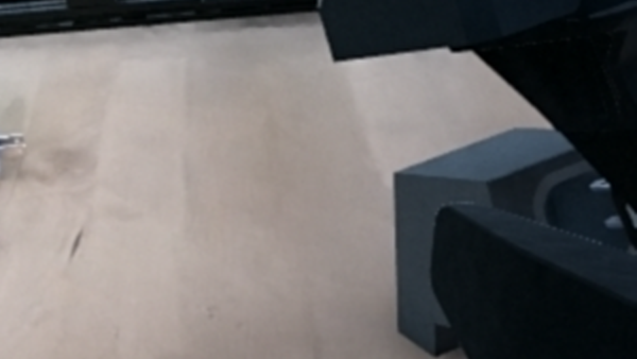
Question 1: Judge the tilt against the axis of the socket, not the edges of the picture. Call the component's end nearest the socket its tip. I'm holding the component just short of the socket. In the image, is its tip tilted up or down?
Down
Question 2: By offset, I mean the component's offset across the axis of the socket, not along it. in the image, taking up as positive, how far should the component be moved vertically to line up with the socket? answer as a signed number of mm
-7.0 mm
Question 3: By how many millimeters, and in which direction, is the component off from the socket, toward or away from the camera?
2.4 mm toward the camera
